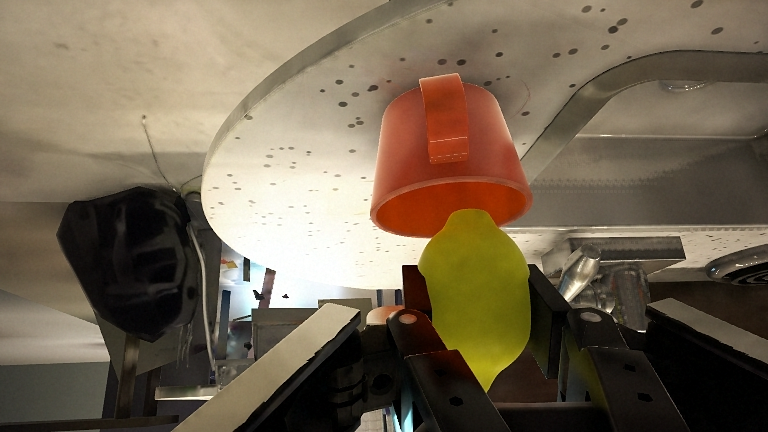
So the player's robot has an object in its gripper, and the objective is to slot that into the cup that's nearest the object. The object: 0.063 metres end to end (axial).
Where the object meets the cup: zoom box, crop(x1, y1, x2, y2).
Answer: crop(360, 122, 670, 432)
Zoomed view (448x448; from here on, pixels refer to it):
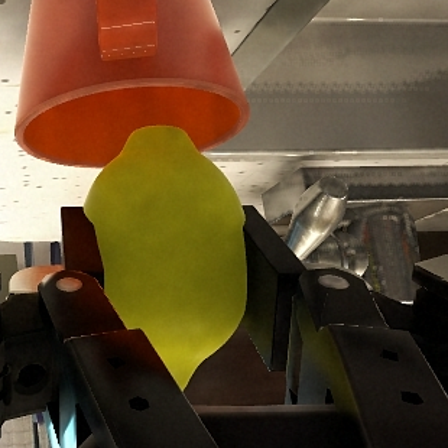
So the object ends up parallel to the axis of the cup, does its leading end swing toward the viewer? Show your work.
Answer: If it were straight, the object would be seen about 69° from end-on
It's seen about 75° from end-on
Its back end leans 75 - 69 = 6° away from the viewer, so its leading end points toward the viewer
Answer: no
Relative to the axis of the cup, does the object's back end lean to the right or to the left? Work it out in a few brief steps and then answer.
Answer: Leading end at (157, 127)
50 mm back along its center line: (166, 340)
If it were straight, that would be at (183, 339)
The difference has a component of 16.9 px to the left
At about 4.56 px/mm, that's 16.9 / 4.56 = 3.7 mm
Its back end leans asin(3.7 / 50) = 4° that way, so its leading end points to the right
Answer: left
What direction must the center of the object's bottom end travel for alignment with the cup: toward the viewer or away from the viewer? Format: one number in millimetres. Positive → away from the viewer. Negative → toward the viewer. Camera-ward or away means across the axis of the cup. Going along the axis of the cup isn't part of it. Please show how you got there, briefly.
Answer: Leading end at (157, 127), cup at (130, 132)
Gap along the axis ≈ 0.4 mm
Pushed straight in, it lands at (157, 126)
Its miss has a component of 3.7 px toward the viewer
Scale that way ≈ 1.42 px/mm
Offset = 3.7 / 1.42 = 2.6 mm
Answer: 2.6
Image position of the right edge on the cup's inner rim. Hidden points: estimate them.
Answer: (240, 120)
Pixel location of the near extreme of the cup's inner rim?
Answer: (123, 89)
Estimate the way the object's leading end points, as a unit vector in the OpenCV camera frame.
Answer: [0.01, -0.97, 0.26]
